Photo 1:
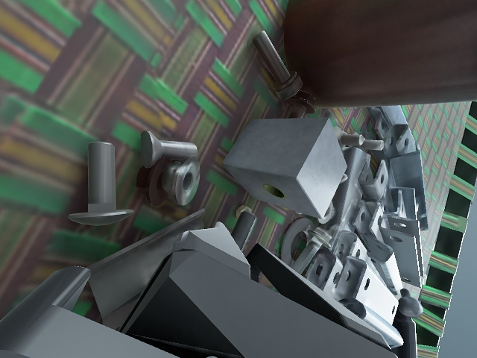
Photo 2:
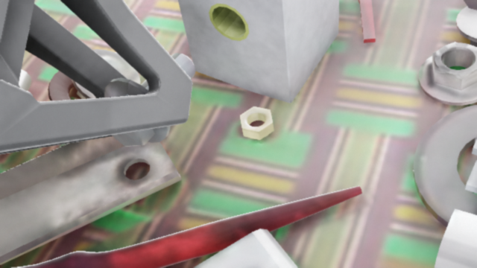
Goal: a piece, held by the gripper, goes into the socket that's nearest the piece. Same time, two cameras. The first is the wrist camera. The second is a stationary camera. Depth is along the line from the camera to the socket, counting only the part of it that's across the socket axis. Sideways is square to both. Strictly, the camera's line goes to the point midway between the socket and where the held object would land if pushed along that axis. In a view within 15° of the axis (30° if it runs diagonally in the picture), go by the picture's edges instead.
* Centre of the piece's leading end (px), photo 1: (249,214)
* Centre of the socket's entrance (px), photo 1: (274,191)
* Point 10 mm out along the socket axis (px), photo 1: (266,204)
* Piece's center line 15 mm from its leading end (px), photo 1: (239,236)
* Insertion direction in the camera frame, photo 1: [0.51, -0.80, 0.30]
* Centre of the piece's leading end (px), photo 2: (184,63)
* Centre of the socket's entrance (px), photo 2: (228,22)
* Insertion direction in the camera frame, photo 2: [0.51, -0.71, 0.49]
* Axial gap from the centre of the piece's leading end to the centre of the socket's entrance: 21.2 mm
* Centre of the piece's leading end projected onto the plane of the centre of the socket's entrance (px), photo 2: (217,25)
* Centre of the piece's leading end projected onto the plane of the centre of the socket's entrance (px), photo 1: (266,185)

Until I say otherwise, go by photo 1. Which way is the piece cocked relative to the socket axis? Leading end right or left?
Left

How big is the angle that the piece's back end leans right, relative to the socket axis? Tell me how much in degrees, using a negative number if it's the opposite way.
5.9

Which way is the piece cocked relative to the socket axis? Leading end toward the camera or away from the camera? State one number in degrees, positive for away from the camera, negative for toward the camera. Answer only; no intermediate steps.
4.3

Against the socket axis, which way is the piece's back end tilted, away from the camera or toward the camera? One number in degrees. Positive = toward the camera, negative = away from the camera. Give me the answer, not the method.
4.3

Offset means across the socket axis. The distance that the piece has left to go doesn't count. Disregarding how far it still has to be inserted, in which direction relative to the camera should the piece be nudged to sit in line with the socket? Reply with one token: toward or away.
away

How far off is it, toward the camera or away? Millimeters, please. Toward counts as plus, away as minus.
+2.0 mm
